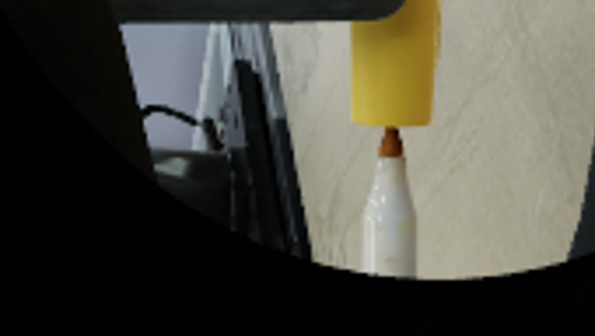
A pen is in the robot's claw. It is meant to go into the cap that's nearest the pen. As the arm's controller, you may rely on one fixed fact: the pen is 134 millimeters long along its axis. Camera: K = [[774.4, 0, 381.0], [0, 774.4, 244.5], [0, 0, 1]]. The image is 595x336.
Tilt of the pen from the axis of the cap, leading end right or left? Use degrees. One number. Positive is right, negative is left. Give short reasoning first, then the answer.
Leading end at [391, 122]
20 mm back along its center line: [390, 260]
If it were straight, that would be at [389, 259]
The difference has a component of 1.2 px right
At about 6.85 px/mm, that's 1.2 / 6.85 = 0.2 mm
Its tail end leans asin(0.2 / 20) = 1° that way, so its leading end points left
Answer: -1
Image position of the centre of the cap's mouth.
[392, 121]
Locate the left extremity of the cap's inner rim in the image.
[357, 121]
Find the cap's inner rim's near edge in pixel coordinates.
[392, 126]
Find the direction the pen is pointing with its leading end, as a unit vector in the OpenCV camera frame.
[0.01, -0.96, -0.28]
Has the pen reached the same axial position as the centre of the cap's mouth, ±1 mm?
Yes
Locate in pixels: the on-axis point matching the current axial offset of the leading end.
[392, 126]
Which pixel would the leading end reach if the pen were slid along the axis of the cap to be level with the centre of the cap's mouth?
[392, 118]
